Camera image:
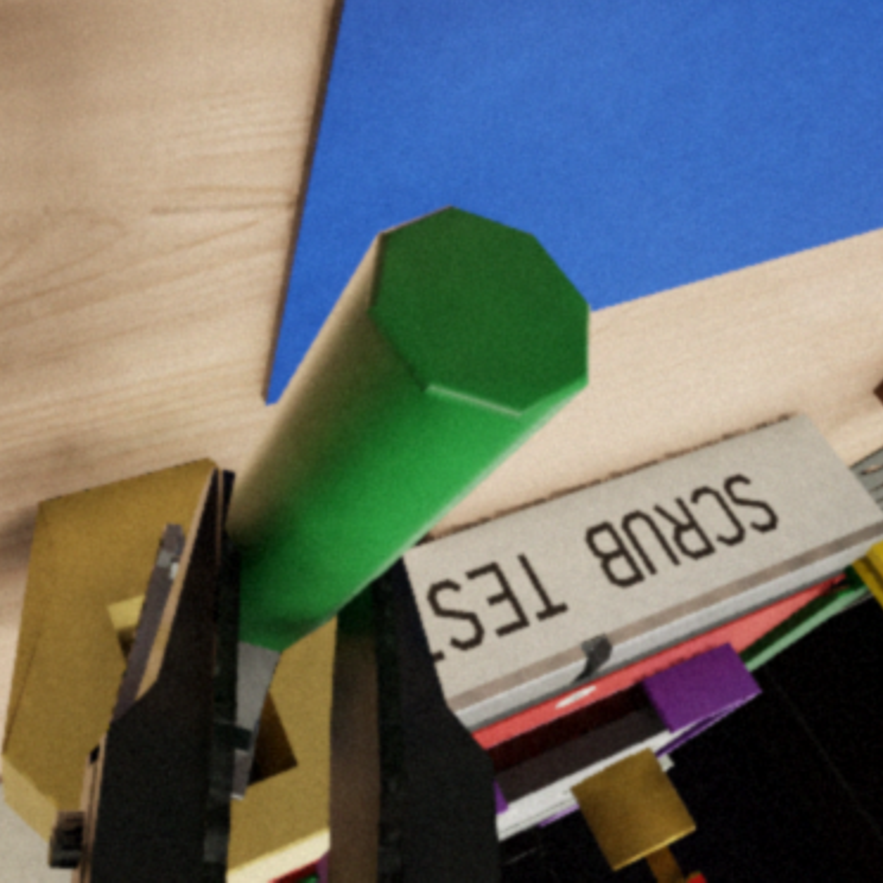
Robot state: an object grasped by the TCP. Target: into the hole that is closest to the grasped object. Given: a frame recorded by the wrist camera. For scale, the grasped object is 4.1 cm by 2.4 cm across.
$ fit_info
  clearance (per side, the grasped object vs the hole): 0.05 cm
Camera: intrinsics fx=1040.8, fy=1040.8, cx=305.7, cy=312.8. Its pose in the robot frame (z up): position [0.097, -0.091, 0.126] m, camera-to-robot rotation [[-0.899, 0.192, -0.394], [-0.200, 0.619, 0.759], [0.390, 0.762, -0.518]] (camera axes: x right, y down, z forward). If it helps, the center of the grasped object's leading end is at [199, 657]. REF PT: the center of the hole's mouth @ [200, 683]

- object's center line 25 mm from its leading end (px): [233, 616]
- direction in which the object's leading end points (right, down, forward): [-0.29, 0.52, 0.80]
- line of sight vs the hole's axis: 20°
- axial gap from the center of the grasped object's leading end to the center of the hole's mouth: 28.7 mm
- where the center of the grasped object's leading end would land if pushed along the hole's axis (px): [181, 712]
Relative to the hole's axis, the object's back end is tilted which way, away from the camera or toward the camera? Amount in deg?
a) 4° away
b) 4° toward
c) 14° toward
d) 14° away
b
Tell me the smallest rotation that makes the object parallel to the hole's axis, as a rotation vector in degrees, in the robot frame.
[8, 0, 3]
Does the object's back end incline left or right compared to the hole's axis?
right
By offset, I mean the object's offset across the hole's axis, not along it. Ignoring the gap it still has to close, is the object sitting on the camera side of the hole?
Yes
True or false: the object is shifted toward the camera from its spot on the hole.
True
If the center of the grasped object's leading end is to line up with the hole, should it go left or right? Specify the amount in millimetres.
1.7 mm right
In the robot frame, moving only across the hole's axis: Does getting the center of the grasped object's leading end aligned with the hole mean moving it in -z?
yes
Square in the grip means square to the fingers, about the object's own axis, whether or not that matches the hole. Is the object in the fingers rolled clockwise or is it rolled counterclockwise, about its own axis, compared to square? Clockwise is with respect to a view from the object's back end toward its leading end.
clockwise
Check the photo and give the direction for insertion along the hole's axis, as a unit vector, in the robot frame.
[0.00, 1.00, 0.00]
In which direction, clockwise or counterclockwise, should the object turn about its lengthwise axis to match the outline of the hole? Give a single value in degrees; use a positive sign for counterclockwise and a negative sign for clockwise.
+33
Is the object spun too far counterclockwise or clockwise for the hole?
Clockwise
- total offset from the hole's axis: 6.6 mm
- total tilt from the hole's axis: 8°
